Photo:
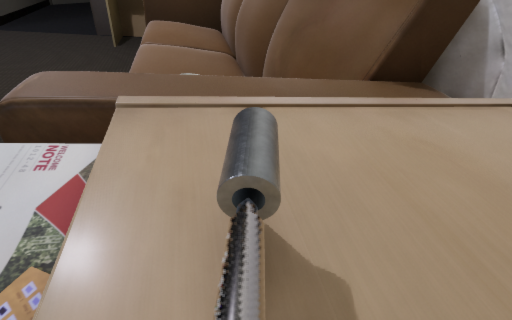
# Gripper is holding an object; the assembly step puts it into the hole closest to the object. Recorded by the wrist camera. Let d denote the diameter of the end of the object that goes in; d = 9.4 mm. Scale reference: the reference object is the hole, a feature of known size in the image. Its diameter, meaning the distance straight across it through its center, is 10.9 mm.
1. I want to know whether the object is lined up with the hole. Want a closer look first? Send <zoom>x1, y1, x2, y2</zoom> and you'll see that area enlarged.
<zoom>120, 110, 320, 310</zoom>
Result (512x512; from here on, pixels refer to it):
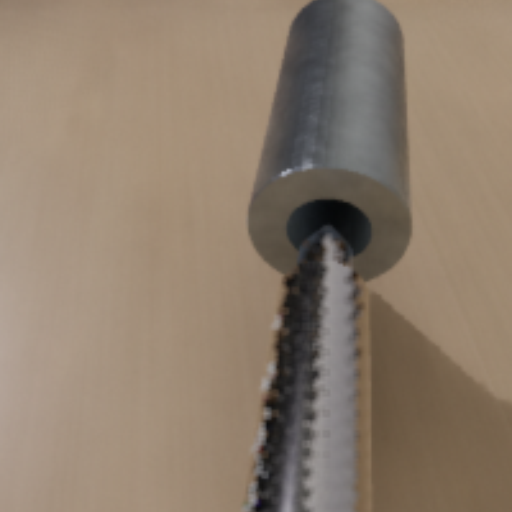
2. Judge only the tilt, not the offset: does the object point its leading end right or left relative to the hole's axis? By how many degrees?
1° left
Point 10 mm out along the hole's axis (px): (323, 292)
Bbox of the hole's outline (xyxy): [286, 199, 371, 261]
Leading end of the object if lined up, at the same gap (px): (326, 261)
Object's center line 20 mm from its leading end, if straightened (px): (314, 379)
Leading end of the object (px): (327, 229)
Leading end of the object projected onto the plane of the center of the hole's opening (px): (330, 199)
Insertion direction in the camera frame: [0.04, -0.58, 0.81]
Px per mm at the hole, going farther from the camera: 5.7
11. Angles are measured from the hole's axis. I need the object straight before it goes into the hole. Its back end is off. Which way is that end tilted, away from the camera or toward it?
Toward the camera.
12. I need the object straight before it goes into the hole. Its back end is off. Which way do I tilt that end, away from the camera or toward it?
Away from the camera.
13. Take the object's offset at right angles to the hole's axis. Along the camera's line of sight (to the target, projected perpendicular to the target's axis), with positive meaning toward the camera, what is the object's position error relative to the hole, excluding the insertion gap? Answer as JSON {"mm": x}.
{"mm": 5.4}
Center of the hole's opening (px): (329, 231)
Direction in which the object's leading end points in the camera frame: [0.02, -0.45, 0.89]
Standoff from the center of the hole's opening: 5.2 mm
